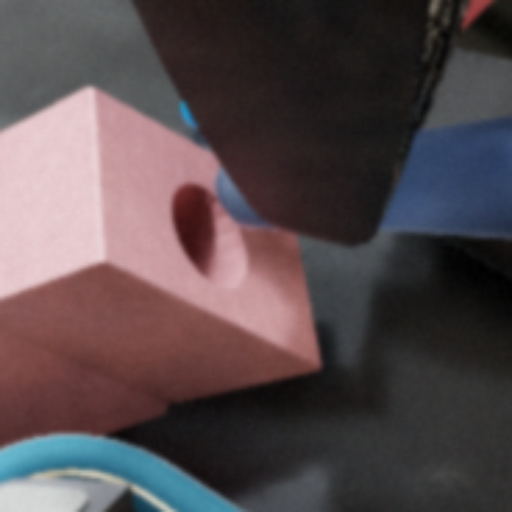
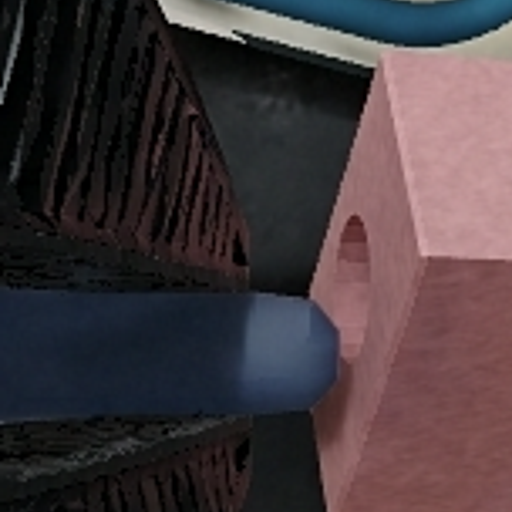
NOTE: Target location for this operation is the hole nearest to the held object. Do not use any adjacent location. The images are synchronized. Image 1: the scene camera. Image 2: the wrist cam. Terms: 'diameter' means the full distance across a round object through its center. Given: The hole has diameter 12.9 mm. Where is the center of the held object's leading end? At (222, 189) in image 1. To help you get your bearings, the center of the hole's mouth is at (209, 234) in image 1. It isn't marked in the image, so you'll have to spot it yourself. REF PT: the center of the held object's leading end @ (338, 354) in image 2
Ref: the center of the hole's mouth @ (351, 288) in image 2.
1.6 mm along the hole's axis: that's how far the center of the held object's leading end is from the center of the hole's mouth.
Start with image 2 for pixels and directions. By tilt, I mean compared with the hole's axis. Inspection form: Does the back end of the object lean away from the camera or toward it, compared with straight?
The back end leans 19° away from the camera.

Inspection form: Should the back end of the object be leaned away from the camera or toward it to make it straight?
The back end should be leaned 19° toward the camera.

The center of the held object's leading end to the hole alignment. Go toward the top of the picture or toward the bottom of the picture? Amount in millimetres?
up, 6 mm

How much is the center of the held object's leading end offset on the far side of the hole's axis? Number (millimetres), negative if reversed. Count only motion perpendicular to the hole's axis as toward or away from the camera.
-3
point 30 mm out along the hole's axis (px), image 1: (453, 147)
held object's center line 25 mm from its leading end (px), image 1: (452, 180)
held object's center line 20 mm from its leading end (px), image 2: (88, 352)
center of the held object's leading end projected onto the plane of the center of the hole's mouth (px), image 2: (357, 354)
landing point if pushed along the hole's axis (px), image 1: (212, 193)
